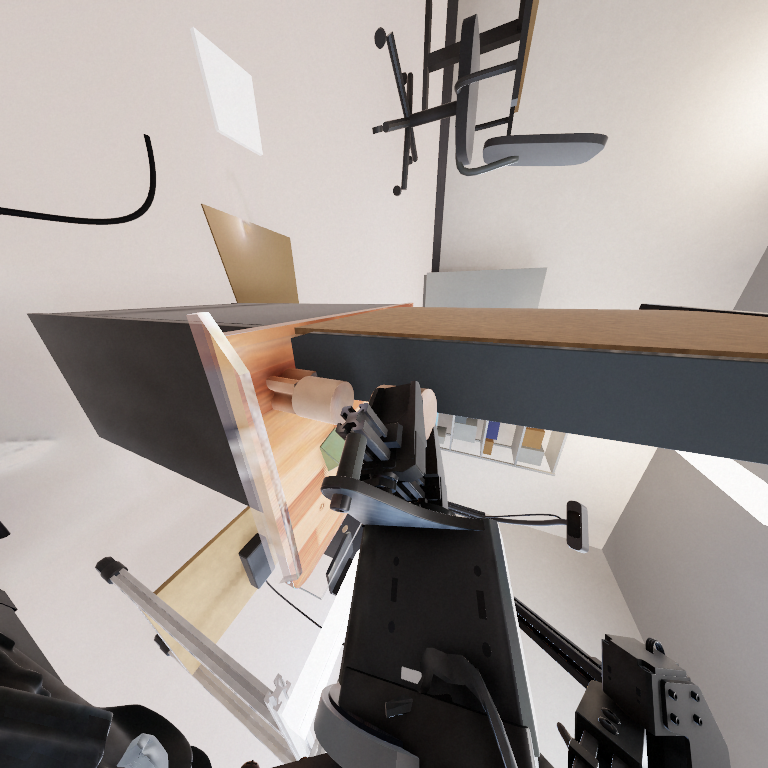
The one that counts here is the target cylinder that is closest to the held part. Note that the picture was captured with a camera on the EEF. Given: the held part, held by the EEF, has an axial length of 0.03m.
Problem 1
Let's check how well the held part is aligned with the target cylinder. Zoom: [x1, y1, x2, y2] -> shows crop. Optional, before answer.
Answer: [310, 320, 460, 470]
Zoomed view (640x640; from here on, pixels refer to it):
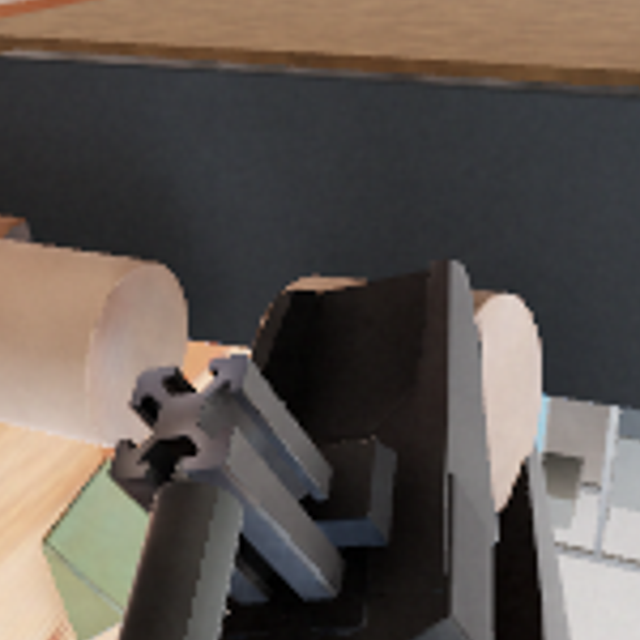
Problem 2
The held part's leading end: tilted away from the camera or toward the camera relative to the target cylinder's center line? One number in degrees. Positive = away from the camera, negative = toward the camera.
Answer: 14.9
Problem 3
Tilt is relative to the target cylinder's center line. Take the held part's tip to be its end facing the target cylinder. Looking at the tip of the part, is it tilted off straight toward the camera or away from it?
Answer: Away
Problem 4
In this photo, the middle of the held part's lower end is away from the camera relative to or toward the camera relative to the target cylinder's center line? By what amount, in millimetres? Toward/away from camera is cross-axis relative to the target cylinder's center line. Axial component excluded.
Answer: Away, 0.2 mm
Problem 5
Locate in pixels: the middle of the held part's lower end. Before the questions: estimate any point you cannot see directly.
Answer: (308, 374)
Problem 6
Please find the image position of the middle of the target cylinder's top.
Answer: (141, 355)
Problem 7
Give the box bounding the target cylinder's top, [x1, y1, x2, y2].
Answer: [85, 261, 188, 449]
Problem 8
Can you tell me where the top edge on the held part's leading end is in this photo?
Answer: (324, 278)
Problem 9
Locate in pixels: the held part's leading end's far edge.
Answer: (359, 384)
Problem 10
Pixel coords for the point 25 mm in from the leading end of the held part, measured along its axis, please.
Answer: (463, 400)
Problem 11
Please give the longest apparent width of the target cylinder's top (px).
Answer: 191 px
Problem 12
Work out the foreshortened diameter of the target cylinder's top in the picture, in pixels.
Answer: 97 px
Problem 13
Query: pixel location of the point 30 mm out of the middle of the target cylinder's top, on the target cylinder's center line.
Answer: (321, 389)
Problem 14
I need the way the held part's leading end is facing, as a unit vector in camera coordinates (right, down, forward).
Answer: [-0.81, -0.07, 0.58]
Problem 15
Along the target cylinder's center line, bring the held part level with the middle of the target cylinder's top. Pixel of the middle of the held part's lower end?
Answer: (144, 344)
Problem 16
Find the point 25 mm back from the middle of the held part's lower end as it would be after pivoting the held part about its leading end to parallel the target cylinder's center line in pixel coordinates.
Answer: (477, 406)
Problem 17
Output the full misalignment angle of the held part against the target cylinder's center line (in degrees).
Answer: 15.0 degrees
